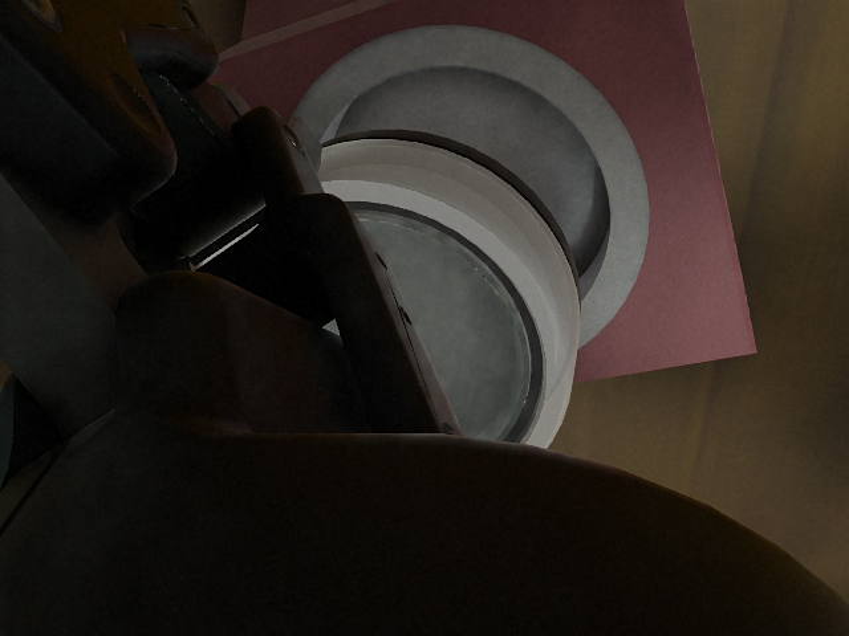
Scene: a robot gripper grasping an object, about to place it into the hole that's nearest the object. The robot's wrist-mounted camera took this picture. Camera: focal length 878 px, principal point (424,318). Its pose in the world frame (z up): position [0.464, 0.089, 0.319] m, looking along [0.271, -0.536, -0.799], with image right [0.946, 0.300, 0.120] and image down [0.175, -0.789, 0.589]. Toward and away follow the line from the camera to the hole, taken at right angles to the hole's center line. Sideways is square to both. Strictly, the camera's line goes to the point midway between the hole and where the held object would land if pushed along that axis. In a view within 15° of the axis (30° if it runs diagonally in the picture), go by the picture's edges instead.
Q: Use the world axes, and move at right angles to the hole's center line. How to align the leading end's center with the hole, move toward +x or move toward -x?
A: +x

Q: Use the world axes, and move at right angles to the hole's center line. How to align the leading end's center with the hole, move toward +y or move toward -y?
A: +y

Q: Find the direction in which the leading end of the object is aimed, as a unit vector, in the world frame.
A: [0.36, 0.00, -0.93]

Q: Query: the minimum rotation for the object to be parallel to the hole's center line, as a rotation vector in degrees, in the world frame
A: [0, 0, 0]

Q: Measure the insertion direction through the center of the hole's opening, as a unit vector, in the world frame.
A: [0.35, 0.00, -0.94]

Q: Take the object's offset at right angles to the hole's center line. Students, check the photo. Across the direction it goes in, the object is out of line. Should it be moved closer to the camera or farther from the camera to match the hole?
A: Closer

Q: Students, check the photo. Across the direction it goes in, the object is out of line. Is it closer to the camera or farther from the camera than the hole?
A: Farther
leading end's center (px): (407,294)
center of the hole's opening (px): (453,220)
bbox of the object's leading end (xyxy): [247, 127, 580, 433]
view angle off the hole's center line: 26°
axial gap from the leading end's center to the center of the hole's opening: 33.3 mm
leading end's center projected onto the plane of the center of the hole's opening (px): (441,228)
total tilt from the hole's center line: 0°
